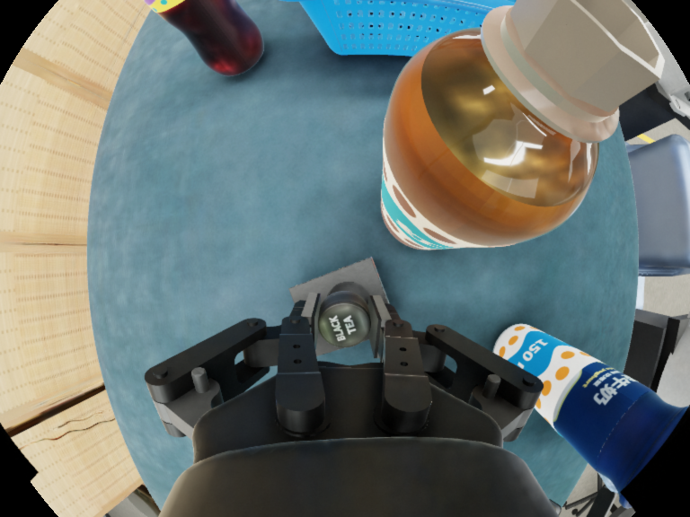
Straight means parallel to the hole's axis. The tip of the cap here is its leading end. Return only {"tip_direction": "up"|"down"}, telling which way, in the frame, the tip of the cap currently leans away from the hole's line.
{"tip_direction": "up"}
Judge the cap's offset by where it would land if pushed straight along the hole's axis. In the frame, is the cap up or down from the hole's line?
It's down from the line in the frame.
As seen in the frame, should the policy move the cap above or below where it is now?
Above
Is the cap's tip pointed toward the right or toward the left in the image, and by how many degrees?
Toward the left, 7°
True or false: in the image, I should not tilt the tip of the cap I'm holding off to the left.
True
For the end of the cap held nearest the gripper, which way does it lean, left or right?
right
